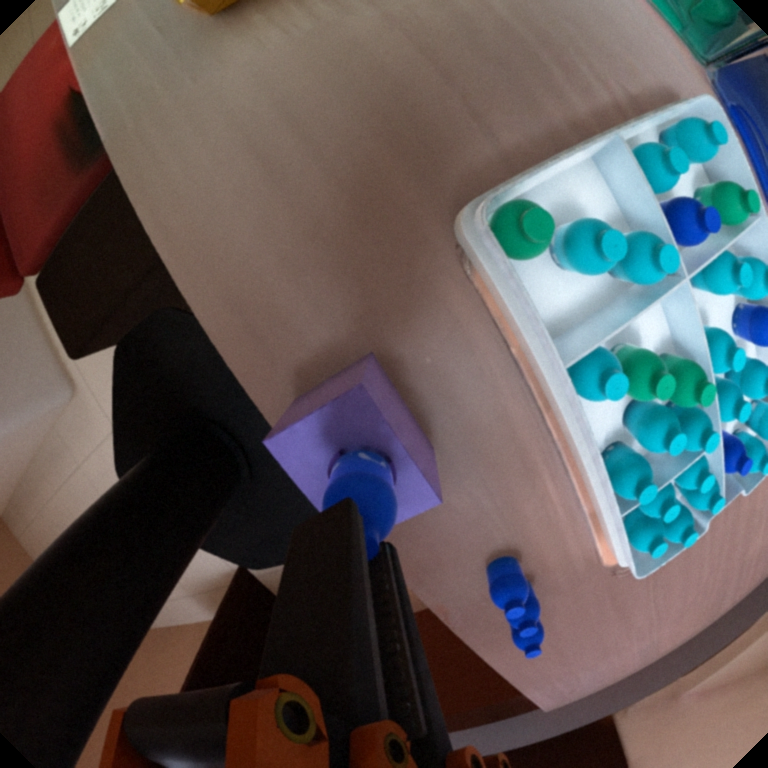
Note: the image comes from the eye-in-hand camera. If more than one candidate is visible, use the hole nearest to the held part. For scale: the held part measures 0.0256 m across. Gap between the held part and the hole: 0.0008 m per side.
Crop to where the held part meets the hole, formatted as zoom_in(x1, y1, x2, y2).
zoom_in(300, 380, 440, 520)
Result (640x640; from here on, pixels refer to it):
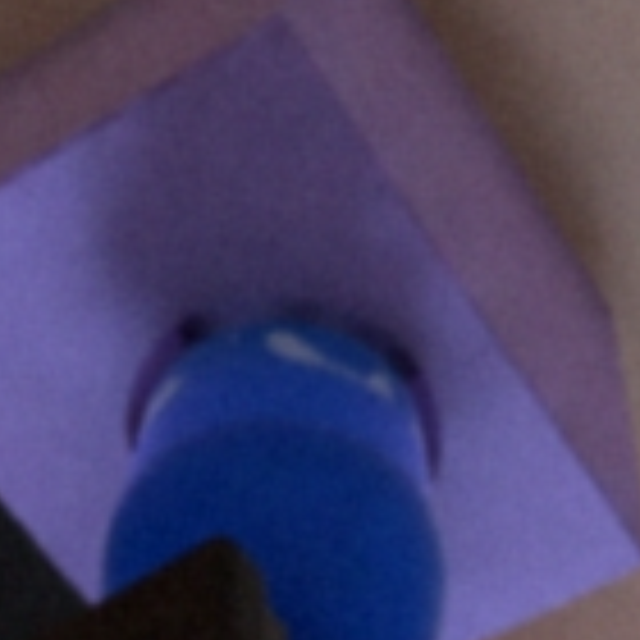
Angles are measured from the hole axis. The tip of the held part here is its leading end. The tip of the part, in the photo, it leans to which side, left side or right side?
left
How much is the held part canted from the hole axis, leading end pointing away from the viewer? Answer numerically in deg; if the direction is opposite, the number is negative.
+2
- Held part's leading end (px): [282, 438]
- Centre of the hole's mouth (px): [282, 435]
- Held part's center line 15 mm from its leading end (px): [276, 540]
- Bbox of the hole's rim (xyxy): [126, 296, 442, 560]
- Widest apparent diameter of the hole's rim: 318 px
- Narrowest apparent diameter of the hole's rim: 262 px
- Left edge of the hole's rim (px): [126, 405]
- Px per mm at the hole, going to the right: 11.7
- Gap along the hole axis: 1 mm
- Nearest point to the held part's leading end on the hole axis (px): [282, 440]
